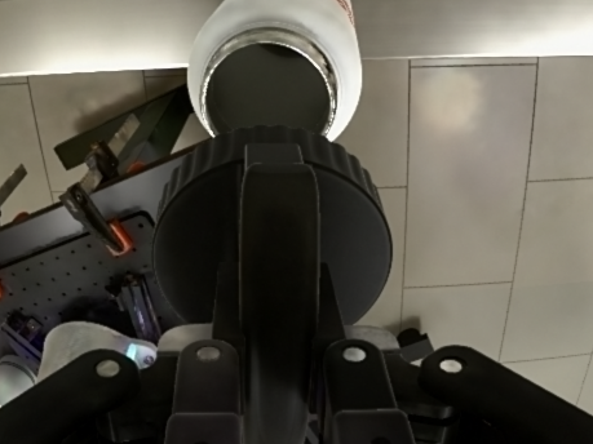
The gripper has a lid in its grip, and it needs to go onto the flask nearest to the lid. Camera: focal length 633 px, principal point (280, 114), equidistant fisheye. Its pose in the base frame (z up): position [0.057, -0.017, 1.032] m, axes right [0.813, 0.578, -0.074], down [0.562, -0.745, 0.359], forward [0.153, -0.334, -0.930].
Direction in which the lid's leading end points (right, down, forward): [-0.02, -0.38, 0.93]
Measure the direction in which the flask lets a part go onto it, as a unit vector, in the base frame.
[0.00, 0.00, -1.00]
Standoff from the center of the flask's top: 102.1 mm
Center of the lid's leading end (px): (270, 224)
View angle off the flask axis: 21°
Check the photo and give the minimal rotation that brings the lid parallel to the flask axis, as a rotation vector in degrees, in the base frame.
[2, -5, 0]
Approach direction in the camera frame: [0.07, -0.36, 0.93]
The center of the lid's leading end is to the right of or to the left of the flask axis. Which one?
Right
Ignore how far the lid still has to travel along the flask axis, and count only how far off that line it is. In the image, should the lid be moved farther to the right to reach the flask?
No
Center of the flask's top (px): (266, 104)
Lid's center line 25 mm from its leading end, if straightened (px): (262, 271)
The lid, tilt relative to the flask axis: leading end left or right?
Left
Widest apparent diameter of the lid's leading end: 222 px
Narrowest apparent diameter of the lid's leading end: 187 px
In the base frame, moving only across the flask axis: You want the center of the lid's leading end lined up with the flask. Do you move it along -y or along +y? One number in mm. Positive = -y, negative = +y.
4.6
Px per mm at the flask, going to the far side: 2.1
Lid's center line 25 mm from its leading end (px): (270, 272)
